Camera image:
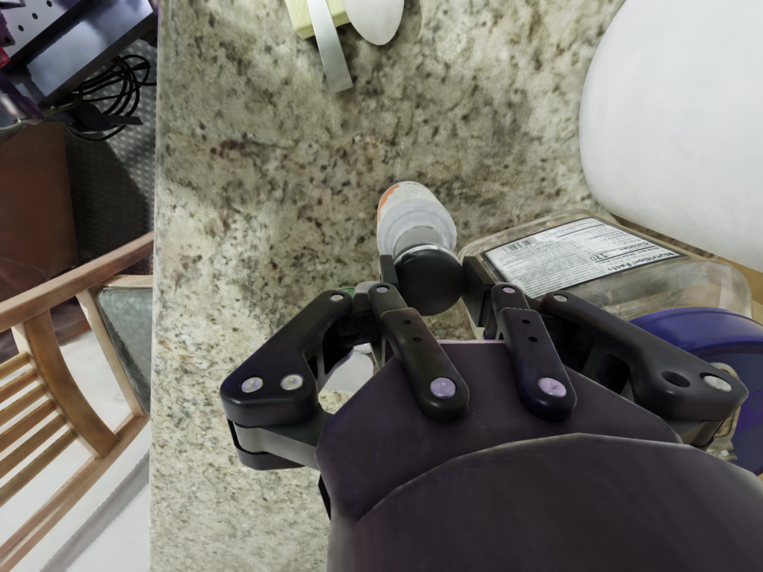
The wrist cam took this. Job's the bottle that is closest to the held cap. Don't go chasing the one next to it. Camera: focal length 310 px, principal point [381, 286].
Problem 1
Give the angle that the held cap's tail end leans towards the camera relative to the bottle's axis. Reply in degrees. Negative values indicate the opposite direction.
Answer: -5

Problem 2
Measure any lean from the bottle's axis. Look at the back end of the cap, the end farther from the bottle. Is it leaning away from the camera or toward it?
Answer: Away

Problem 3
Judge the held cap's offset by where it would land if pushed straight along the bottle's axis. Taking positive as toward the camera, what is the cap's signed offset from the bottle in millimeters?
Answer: -10.3 mm

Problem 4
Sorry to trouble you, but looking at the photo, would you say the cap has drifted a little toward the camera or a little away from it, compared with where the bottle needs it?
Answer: away
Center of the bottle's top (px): [421, 253]
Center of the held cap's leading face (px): [424, 273]
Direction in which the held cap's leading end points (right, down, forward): [-0.01, -0.52, 0.85]
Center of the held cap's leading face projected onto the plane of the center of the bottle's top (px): [422, 270]
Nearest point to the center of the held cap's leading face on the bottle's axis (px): [422, 256]
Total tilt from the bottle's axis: 5 degrees
